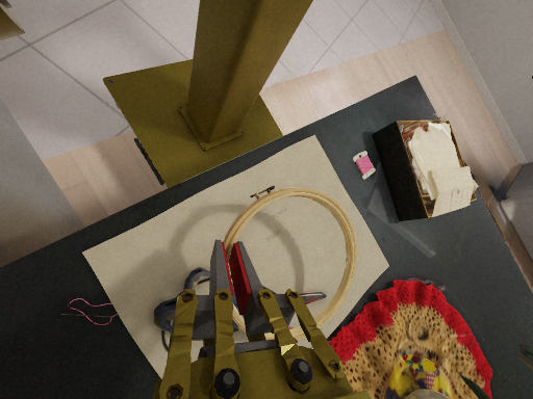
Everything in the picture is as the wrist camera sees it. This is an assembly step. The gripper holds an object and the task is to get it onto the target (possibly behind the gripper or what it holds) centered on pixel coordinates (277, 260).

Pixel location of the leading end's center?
(291, 260)

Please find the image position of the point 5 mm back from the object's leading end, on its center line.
(293, 262)

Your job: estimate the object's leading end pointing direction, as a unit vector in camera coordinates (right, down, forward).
[-0.38, -0.07, 0.92]

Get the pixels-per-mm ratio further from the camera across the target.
0.7

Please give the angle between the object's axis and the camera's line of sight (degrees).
34

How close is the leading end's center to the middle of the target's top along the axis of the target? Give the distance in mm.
Hard to tell from this far: roughly 36 to 66 mm. A closer look would settle it.

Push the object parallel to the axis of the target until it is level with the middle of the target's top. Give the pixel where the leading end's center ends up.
(270, 258)

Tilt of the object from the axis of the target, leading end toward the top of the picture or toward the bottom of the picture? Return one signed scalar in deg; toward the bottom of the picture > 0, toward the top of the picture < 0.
-15

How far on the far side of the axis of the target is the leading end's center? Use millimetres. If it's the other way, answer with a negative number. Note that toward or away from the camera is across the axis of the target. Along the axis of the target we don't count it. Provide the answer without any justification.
-9.7

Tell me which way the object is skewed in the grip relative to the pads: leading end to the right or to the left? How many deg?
Hard to tell from this view: somewhere between 9° left and 22° right. A closer look or another angle would help.
